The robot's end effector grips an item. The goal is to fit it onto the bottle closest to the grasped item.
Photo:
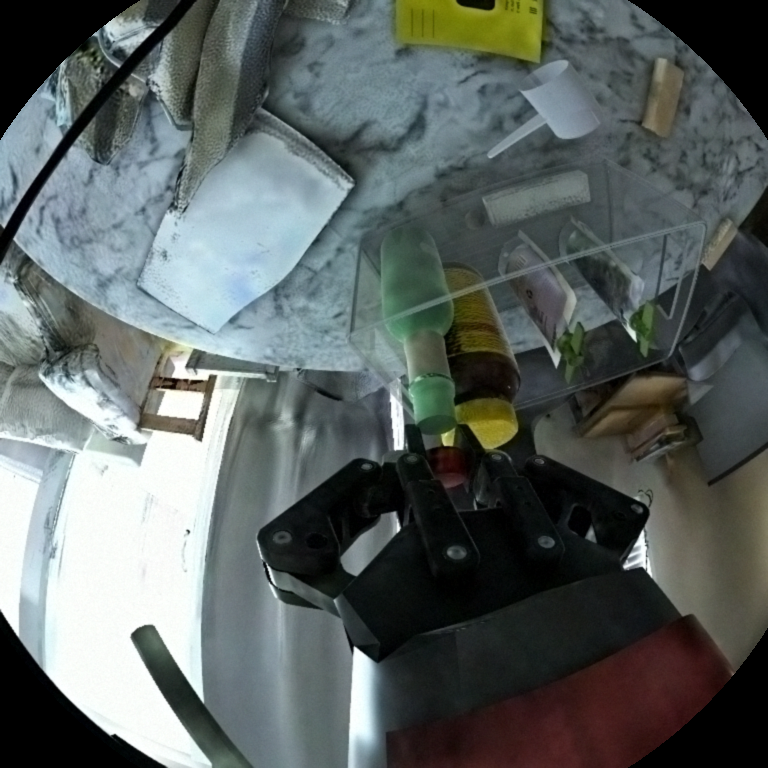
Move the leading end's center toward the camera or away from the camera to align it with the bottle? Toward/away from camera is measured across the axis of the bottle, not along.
toward
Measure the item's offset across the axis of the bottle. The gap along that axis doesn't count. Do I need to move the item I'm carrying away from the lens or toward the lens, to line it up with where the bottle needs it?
I need to move it toward the lens.
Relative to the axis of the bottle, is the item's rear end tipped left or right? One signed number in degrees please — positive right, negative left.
0
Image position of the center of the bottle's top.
(436, 425)
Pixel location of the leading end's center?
(440, 456)
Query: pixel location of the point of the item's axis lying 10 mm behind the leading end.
(442, 475)
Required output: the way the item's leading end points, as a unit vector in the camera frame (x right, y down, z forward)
[-0.02, -0.78, 0.63]
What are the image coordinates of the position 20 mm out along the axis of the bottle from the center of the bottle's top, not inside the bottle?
(441, 461)
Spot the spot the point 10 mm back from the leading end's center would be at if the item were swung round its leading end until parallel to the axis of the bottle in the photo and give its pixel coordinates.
(442, 475)
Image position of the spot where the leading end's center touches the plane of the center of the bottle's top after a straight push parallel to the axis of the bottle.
(436, 427)
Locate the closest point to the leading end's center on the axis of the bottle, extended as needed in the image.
(440, 455)
